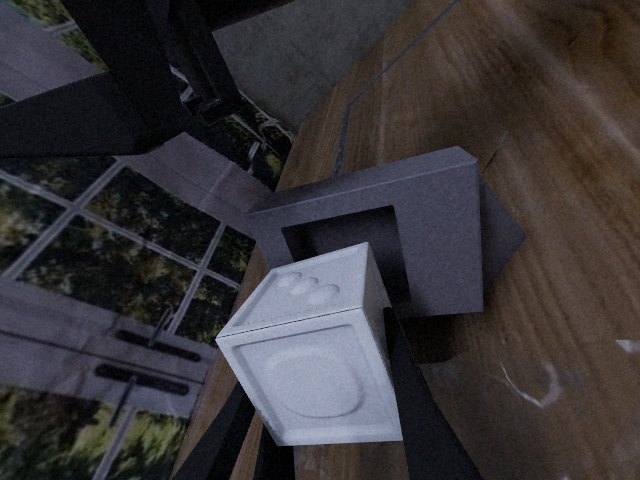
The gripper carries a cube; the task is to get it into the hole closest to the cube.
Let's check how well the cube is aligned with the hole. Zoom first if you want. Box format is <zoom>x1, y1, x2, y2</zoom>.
<zoom>190, 150, 500, 460</zoom>
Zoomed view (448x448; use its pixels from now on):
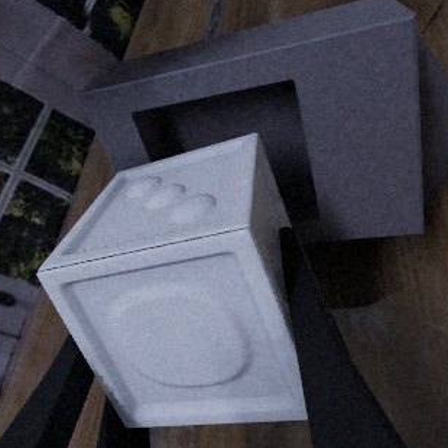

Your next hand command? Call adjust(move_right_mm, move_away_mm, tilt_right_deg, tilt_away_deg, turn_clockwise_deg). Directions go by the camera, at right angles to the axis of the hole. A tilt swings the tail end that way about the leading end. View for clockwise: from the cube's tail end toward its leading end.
adjust(3.0, -19.5, 2, 9, 6)

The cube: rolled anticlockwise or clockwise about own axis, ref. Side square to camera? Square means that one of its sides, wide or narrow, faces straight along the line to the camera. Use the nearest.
Anticlockwise
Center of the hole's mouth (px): (228, 166)
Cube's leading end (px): (210, 217)
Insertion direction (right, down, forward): [0.18, -0.49, 0.85]
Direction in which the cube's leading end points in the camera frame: [0.20, -0.35, 0.92]
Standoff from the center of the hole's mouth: 5.4 mm
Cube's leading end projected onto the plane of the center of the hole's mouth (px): (212, 207)
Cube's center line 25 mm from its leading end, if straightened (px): (199, 274)
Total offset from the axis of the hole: 19.7 mm
